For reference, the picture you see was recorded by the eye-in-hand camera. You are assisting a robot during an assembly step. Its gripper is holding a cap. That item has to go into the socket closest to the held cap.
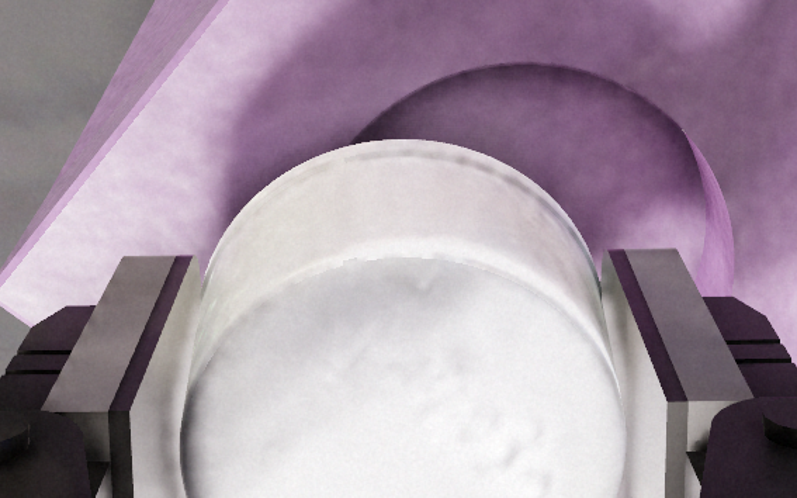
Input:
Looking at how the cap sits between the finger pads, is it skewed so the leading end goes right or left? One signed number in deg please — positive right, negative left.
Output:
-1

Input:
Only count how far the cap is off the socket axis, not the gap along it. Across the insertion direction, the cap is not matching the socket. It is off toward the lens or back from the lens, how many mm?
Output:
Back from the lens, 1.1 mm.

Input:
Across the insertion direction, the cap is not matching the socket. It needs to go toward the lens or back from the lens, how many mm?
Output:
Toward the lens, 1.1 mm.

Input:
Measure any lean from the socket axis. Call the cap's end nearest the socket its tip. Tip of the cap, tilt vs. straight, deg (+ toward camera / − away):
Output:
5°

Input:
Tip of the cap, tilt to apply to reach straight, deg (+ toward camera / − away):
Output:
-5°

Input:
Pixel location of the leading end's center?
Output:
[401, 327]

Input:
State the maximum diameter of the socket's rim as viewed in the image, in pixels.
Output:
435 px

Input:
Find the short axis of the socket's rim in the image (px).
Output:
407 px

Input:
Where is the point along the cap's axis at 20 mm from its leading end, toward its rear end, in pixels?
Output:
[404, 437]

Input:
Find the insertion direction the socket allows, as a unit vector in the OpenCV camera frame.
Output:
[-0.05, -0.22, 0.97]

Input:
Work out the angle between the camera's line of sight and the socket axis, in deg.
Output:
22 degrees

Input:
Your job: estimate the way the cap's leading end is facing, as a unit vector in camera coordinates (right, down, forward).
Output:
[-0.04, -0.31, 0.95]

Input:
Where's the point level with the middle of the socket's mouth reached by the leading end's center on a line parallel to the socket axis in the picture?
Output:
[399, 303]

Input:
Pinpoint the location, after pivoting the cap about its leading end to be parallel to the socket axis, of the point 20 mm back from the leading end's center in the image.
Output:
[406, 417]

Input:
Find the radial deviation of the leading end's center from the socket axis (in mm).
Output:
12.7 mm
